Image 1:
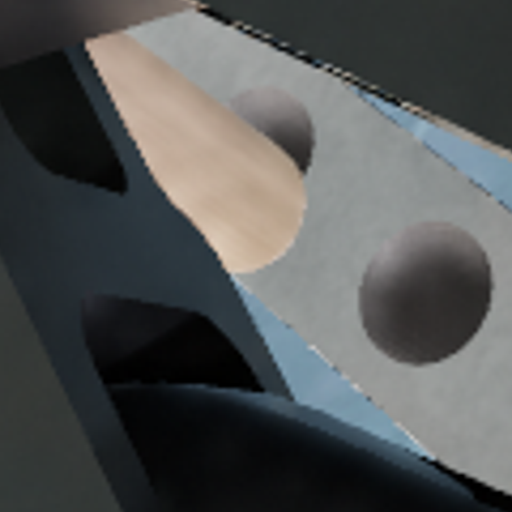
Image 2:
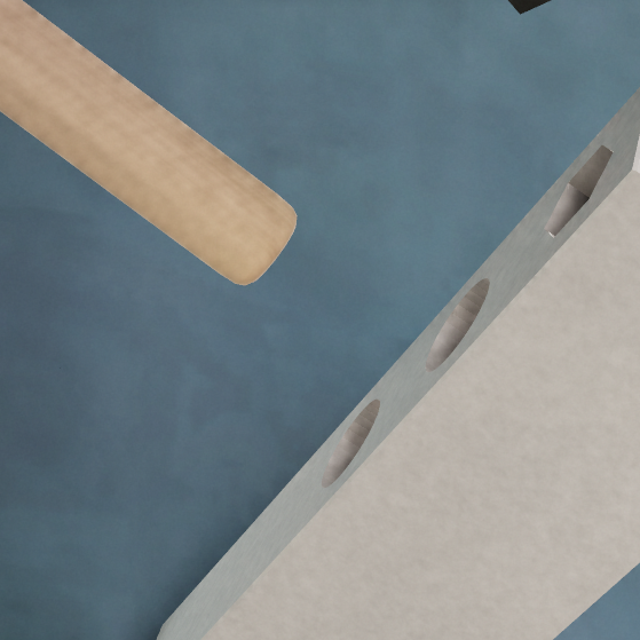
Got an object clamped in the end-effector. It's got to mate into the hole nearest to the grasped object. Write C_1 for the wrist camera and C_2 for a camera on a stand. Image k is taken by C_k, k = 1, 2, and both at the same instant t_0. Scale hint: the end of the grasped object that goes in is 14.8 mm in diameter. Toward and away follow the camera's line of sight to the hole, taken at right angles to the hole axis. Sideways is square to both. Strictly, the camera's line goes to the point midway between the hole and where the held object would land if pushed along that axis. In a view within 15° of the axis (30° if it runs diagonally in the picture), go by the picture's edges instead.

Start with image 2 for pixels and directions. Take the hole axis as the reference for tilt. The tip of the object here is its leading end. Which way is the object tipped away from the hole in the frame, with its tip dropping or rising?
dropping
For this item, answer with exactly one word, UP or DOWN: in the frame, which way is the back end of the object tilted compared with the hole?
UP
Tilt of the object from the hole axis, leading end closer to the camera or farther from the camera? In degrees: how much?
Farther, 1 degree
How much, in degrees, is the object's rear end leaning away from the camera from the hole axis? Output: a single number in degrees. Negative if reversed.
-1
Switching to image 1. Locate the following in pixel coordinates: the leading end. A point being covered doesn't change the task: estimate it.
(252, 212)
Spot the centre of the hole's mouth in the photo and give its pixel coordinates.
(424, 292)
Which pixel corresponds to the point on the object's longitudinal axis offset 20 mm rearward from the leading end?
(165, 153)
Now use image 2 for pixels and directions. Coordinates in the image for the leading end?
(274, 253)
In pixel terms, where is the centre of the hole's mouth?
(457, 325)
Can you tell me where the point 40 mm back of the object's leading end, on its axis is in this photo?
(55, 89)
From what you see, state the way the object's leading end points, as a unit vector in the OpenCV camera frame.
[0.78, 0.57, 0.25]
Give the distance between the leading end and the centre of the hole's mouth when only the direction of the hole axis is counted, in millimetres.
30 mm
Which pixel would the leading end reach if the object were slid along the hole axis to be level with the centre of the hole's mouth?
(435, 358)
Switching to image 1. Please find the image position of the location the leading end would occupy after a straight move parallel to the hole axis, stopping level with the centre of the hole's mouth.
(378, 293)
